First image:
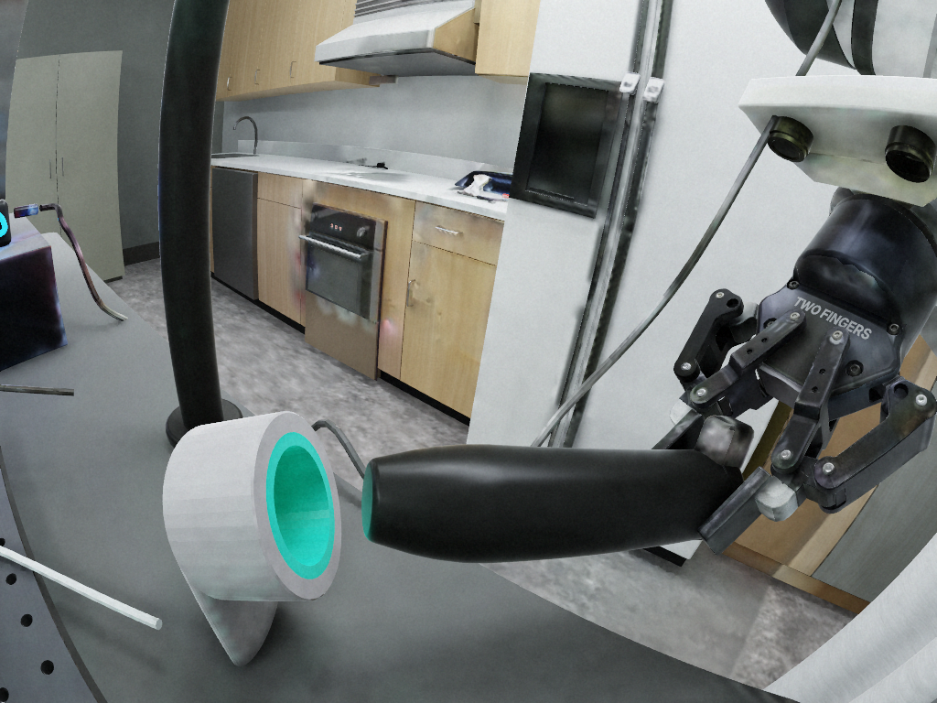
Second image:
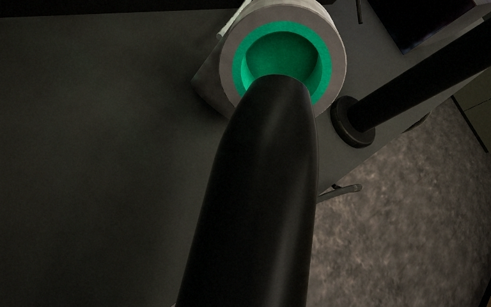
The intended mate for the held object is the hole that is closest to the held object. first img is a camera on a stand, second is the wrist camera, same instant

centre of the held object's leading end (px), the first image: (366, 499)
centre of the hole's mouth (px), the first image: (304, 505)
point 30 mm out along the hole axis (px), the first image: (396, 494)
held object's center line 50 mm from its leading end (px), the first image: (518, 503)
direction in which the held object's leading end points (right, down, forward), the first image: [-0.93, -0.13, -0.33]
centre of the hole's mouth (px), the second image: (280, 73)
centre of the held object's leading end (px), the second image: (279, 91)
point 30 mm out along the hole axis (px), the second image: (280, 102)
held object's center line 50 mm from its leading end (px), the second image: (258, 207)
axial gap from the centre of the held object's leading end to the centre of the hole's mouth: 20.7 mm
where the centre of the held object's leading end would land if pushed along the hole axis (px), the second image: (280, 72)
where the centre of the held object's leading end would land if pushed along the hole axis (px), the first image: (304, 506)
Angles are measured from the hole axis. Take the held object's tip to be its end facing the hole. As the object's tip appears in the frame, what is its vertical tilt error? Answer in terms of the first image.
Tip tilted up
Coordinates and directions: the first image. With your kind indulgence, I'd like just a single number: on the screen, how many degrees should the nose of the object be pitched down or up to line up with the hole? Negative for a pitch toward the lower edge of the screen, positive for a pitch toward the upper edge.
-11°
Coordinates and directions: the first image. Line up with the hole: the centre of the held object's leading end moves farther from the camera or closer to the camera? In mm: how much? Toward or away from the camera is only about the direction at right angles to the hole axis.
farther, 0.3 mm
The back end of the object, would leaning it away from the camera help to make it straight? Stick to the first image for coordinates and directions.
No
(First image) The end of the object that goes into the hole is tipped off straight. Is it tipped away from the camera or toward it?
toward
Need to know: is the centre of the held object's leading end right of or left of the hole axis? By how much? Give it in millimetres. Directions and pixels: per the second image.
left, 0.3 mm
